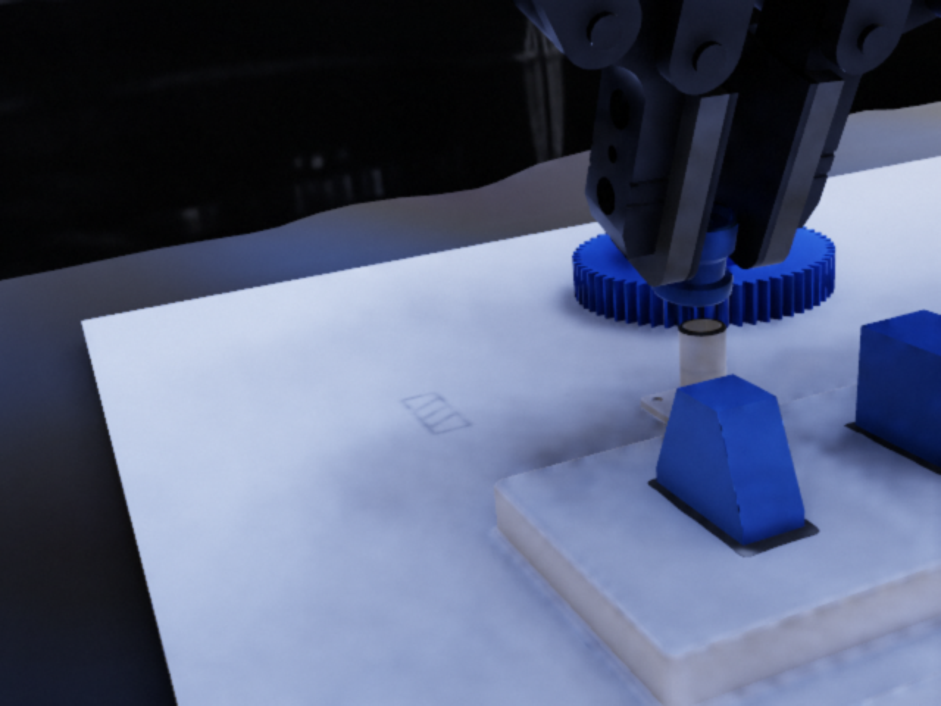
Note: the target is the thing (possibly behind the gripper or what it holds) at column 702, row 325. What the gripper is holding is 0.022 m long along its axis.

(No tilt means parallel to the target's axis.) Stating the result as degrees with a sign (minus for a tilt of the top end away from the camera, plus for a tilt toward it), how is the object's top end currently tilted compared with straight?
+10.9°
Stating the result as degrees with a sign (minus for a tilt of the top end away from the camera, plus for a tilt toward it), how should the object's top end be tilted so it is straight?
-10.9°
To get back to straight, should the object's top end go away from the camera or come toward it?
Away
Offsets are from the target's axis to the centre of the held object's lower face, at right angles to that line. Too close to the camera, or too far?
Too far.
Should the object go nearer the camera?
Yes
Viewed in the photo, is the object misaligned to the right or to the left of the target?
Left
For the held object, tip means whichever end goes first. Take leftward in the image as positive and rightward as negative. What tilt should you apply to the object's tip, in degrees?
-7.5°
